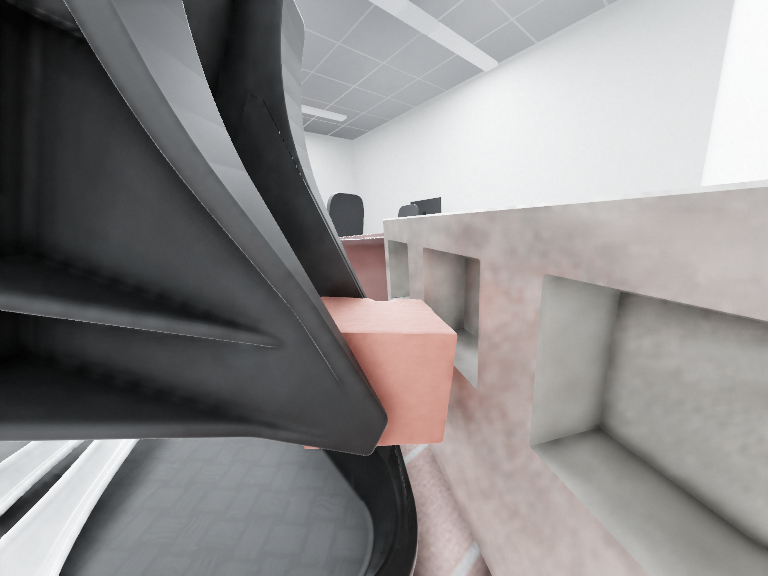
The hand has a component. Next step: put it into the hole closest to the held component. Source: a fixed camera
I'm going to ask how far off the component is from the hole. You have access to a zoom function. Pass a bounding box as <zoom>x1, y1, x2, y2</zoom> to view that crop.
<zoom>250, 170, 640, 560</zoom>
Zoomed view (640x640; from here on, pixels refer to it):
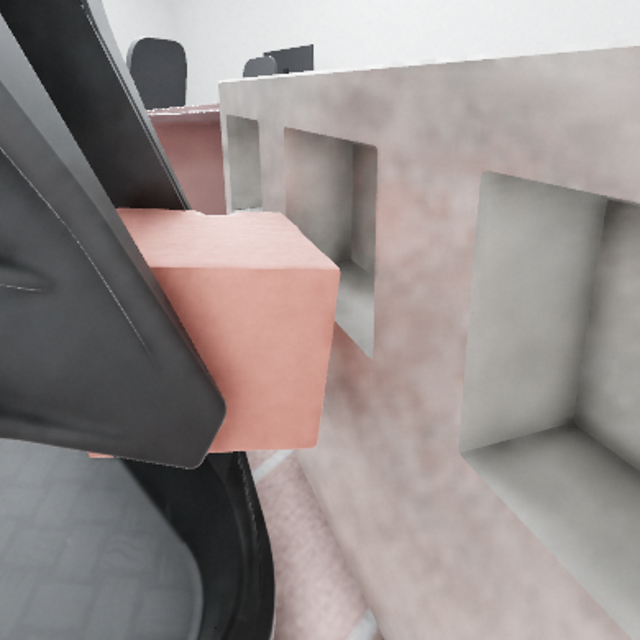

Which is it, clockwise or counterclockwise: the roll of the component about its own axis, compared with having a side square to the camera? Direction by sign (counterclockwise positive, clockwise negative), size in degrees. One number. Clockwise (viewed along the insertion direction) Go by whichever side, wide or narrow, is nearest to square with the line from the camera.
-27.2

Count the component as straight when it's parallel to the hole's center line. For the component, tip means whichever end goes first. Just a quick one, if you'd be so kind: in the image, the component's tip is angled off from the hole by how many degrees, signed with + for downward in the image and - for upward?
+9.5°

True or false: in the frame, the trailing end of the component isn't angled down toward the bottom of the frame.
True

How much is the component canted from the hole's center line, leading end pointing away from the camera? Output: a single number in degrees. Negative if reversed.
-1.3

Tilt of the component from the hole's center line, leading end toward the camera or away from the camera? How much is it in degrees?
1.3° toward

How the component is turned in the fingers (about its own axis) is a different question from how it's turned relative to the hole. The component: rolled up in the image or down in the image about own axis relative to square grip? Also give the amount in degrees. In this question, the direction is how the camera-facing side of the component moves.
5.1° up

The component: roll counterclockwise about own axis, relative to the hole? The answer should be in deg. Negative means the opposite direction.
1.1

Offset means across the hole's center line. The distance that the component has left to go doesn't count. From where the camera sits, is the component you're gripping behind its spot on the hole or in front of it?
Behind

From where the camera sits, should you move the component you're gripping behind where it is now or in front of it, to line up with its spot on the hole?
In front
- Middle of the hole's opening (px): [321, 224]
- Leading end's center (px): [299, 312]
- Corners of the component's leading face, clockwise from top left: [283, 211], [344, 269], [320, 451], [270, 339]
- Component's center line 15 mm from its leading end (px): [221, 312]
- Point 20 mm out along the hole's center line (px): [214, 239]
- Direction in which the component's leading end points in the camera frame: [0.99, 0.04, 0.14]
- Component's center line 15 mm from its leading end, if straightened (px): [222, 326]
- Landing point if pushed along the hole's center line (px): [321, 308]
